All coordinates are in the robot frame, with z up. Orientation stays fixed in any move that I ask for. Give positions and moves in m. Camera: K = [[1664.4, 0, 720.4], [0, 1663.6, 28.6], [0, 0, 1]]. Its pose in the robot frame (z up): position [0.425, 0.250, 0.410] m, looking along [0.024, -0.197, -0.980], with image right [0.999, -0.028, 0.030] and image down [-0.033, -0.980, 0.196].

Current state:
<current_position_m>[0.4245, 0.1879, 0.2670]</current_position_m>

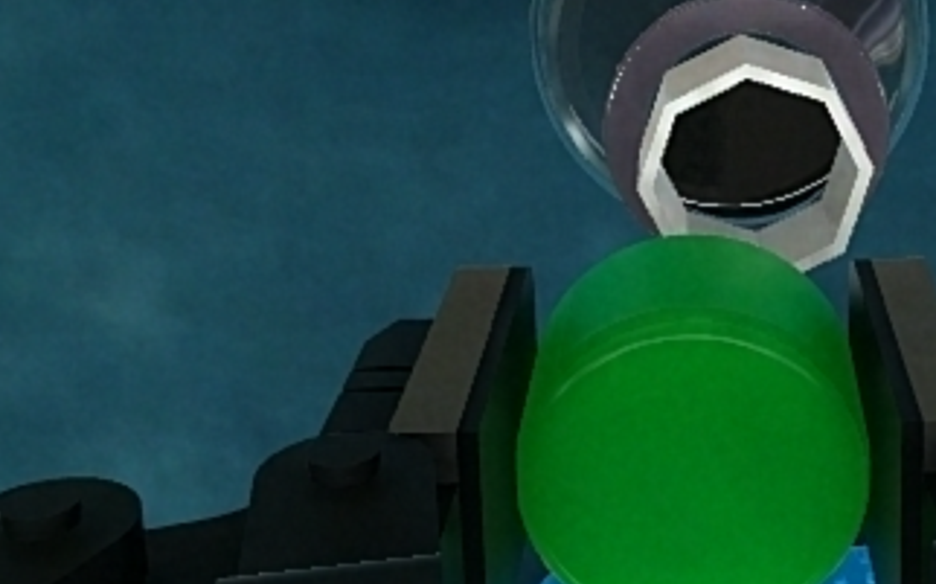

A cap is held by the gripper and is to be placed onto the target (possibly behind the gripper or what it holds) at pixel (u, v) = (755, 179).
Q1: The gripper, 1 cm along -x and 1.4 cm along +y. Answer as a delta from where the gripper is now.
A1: [-0.0100, 0.0140, 0.0000]

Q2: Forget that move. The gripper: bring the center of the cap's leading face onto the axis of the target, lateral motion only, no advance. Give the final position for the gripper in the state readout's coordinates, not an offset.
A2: [0.4318, 0.2014, 0.2670]
